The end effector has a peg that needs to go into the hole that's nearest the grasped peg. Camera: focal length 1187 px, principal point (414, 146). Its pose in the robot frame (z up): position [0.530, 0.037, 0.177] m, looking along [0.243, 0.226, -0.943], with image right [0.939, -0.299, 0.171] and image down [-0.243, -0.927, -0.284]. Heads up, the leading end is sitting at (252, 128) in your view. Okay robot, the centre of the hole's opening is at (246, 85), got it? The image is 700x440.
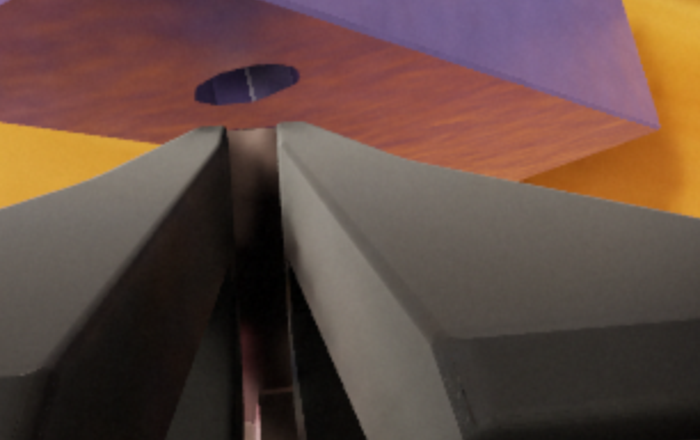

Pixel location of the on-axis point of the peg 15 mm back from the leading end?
(262, 290)
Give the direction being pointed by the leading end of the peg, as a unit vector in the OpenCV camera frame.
[-0.06, -1.00, -0.04]
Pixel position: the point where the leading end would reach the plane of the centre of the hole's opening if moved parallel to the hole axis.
(243, 85)
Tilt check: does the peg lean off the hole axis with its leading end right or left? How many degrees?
Right, 9°
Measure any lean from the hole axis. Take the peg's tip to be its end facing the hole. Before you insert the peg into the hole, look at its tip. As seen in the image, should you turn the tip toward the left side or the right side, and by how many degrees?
The left side, 9 degrees
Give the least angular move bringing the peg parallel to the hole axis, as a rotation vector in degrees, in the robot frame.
[-18, 1, 7]
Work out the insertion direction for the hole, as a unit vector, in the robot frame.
[0.06, 1.00, 0.00]
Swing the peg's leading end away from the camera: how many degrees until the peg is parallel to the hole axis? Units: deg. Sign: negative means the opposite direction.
+18
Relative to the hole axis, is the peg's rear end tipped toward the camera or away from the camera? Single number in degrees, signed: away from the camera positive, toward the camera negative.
+18
